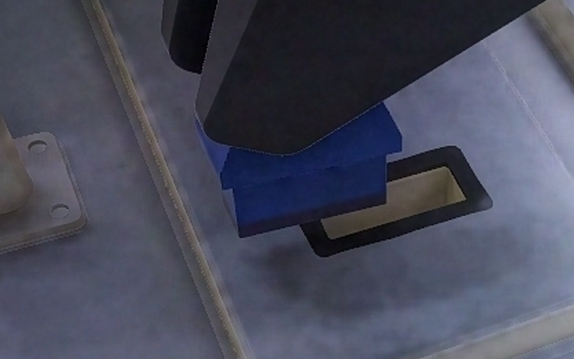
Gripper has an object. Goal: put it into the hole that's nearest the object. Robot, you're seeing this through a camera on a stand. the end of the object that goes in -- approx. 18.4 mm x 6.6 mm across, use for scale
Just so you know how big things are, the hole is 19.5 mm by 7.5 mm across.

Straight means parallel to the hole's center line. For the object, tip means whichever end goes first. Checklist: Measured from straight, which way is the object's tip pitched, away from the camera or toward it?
The tip is pitched 6° toward the camera.
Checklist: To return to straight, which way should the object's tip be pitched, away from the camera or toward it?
The tip should be pitched 6° away from the camera.
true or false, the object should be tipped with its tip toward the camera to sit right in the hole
false
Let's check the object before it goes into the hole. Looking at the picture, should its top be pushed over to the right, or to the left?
Left
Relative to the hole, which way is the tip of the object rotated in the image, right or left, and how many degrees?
Left, 3 degrees
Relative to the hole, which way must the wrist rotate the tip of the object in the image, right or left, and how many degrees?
Right, 3 degrees
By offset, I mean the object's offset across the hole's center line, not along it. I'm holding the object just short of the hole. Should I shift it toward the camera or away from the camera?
I should shift it away from the camera.
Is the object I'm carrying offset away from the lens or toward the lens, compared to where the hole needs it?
It's offset toward the lens.
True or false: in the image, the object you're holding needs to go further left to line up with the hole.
False
